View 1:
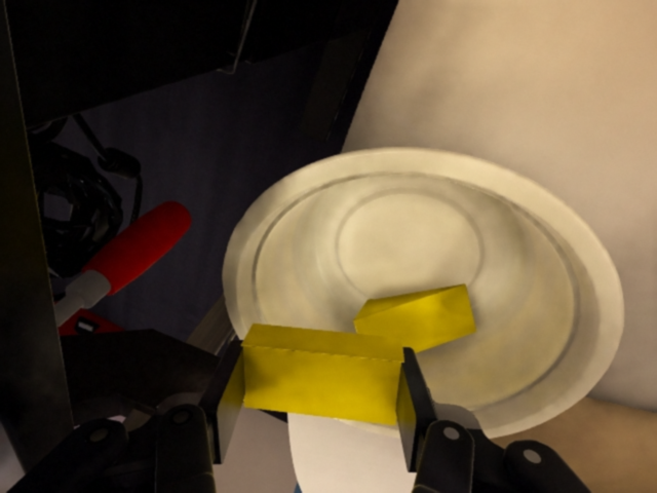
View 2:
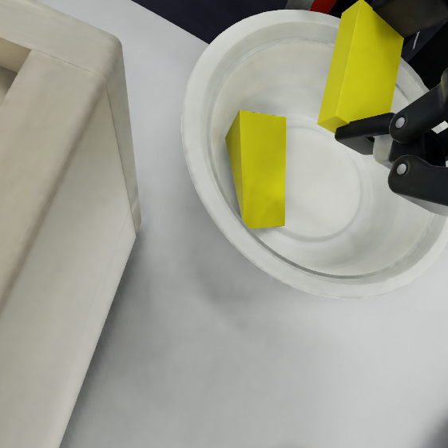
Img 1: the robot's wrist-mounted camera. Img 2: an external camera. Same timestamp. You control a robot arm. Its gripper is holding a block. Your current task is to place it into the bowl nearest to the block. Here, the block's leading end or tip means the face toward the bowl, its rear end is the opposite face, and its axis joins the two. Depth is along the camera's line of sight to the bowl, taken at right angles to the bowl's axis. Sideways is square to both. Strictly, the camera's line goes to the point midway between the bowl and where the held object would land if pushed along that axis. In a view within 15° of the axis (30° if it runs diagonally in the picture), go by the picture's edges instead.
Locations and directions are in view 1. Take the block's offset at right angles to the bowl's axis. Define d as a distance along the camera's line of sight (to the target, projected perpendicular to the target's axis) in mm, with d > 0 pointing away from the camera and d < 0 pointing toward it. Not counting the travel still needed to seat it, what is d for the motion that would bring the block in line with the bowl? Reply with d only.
-11

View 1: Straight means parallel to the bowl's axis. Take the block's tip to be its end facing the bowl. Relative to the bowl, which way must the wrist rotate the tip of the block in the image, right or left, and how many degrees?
Right, 6 degrees

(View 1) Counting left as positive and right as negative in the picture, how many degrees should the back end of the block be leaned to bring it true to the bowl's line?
6°

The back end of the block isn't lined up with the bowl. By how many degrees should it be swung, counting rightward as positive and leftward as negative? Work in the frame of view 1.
-6°

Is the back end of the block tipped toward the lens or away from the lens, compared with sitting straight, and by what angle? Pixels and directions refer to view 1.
Toward the lens, 14°

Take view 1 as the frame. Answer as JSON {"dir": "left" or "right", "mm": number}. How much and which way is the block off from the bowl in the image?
{"dir": "left", "mm": 25}
